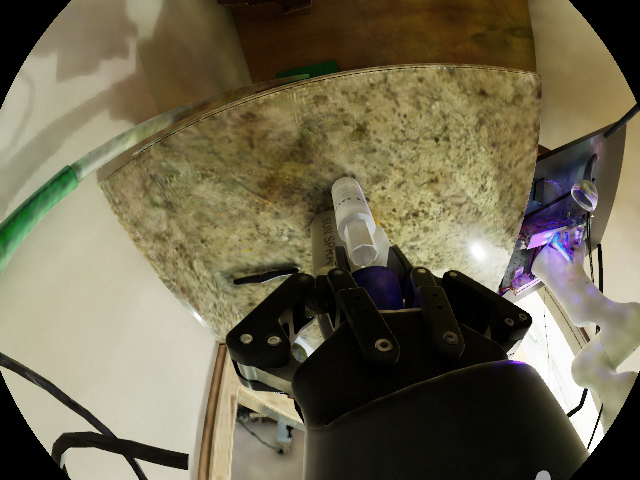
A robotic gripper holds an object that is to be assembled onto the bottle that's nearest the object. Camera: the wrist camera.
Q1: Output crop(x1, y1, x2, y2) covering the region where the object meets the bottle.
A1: crop(290, 220, 420, 350)
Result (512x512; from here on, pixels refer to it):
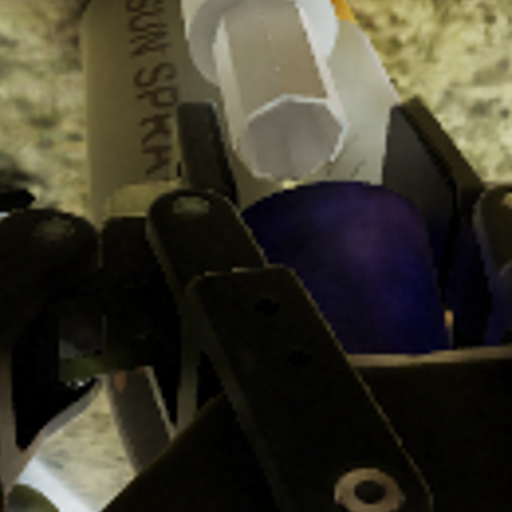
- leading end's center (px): x=321, y=247
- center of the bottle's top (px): x=291, y=139
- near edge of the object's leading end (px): x=303, y=181
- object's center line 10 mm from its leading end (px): x=328, y=298
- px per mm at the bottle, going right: 5.0
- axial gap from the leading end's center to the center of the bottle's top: 38 mm
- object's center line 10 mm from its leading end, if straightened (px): x=332, y=294
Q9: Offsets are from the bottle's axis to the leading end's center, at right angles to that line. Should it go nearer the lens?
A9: No
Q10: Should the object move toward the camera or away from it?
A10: away
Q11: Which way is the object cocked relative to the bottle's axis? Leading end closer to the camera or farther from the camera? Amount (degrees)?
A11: 4 degrees closer
